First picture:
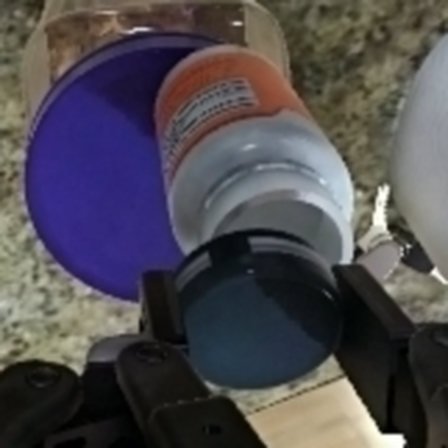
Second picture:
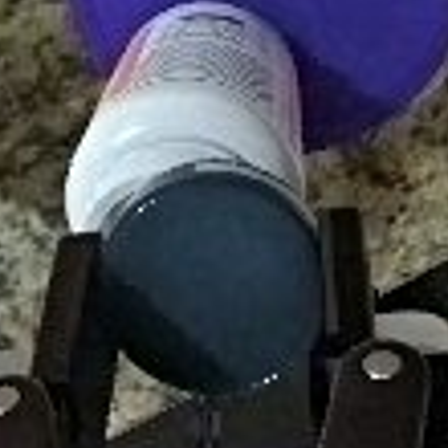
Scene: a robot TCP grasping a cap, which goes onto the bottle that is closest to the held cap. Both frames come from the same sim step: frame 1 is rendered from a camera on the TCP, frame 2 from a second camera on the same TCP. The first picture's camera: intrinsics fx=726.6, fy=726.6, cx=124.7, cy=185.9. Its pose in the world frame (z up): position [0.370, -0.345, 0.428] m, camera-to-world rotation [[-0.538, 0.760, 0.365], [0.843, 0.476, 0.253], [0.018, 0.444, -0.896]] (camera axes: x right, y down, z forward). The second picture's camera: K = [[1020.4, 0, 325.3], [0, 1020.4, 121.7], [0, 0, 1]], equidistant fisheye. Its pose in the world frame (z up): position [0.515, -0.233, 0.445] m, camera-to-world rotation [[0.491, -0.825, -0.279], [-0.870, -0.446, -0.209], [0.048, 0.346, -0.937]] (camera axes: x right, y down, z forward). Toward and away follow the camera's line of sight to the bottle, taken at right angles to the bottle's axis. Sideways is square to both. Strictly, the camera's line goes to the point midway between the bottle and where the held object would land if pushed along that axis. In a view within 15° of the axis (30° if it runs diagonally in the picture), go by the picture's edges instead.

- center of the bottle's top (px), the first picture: [280, 255]
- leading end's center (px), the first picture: [248, 292]
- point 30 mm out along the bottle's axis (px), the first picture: [310, 331]
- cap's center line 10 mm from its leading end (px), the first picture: [256, 323]
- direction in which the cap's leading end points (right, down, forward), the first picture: [-0.04, -0.57, 0.82]
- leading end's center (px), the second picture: [218, 265]
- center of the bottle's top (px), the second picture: [174, 260]
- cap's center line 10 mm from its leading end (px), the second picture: [213, 286]
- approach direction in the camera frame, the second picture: [-0.05, -0.35, 0.94]
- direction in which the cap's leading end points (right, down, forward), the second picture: [-0.02, -0.20, 0.98]
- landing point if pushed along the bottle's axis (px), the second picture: [221, 239]
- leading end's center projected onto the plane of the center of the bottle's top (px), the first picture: [241, 268]

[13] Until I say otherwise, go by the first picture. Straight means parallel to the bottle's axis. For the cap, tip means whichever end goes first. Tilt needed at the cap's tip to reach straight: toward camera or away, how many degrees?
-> Away, 8°

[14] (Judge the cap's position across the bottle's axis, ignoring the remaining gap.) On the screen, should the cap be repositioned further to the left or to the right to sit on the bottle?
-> It should be repositioned further to the right.

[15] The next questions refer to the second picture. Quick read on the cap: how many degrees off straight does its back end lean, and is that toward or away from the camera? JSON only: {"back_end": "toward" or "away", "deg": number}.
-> {"back_end": "toward", "deg": 8}
